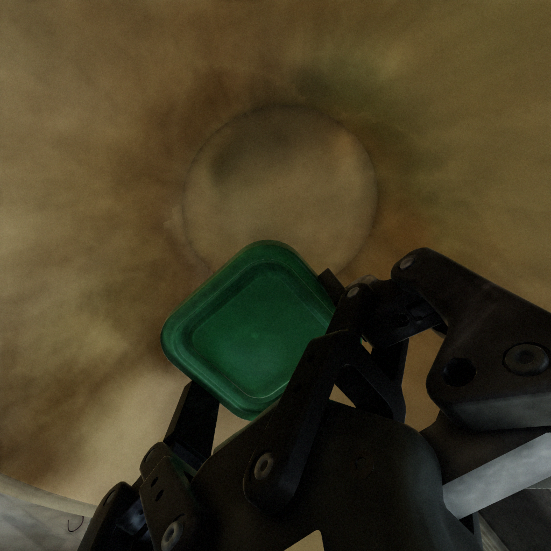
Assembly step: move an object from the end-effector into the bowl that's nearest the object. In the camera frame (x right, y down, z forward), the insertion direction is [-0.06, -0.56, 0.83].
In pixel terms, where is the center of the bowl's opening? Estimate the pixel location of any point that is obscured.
(306, 274)
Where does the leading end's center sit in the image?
(262, 334)
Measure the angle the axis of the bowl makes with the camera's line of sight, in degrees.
35
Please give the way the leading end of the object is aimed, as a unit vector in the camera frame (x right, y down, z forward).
[-0.04, -0.34, 0.94]
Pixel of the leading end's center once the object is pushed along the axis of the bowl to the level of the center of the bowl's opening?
(262, 315)
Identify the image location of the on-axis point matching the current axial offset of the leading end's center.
(311, 291)
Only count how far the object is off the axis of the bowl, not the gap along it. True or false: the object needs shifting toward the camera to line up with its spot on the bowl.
True
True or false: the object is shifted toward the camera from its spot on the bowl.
False
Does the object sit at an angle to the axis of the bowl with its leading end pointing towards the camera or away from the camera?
away
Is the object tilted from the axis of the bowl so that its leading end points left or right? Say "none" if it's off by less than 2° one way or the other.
none
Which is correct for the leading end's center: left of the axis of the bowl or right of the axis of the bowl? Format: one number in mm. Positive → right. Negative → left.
-26.7
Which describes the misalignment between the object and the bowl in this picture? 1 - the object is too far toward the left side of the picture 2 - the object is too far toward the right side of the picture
1
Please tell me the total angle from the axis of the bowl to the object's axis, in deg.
15
